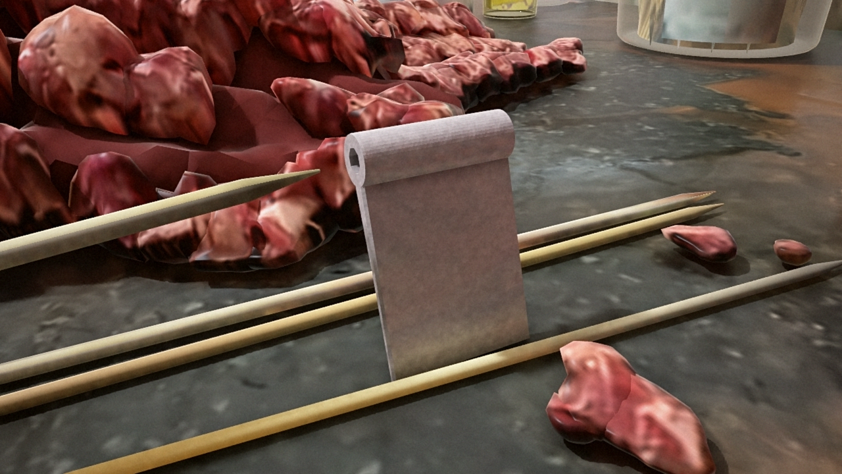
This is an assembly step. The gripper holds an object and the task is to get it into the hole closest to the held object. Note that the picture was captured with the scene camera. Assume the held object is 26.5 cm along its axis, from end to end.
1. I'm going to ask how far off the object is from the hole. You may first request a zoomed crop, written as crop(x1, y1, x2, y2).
crop(160, 40, 400, 280)
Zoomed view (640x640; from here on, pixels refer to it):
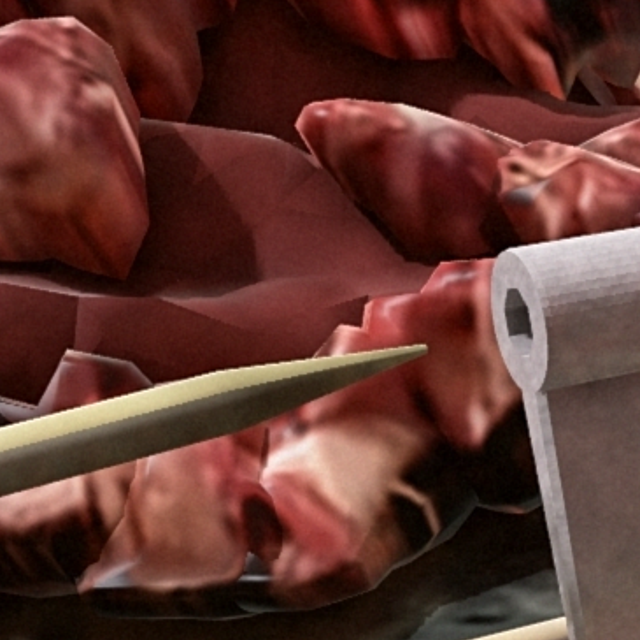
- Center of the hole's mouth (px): (518,322)
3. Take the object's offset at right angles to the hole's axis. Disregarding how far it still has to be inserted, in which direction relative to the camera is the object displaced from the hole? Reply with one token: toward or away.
away
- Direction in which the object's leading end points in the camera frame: [0.88, -0.29, 0.38]
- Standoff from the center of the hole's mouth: 7 mm
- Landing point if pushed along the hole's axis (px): (513,332)
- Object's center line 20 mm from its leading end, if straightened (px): (172,395)
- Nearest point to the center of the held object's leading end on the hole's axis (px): (430,338)
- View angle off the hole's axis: 69°
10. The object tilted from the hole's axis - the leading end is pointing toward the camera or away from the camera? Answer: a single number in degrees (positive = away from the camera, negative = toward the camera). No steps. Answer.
-1
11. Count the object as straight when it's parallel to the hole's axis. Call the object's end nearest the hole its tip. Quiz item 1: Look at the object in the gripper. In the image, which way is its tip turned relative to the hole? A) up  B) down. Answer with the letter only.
A
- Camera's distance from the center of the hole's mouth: 14.4 cm
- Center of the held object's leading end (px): (426,348)
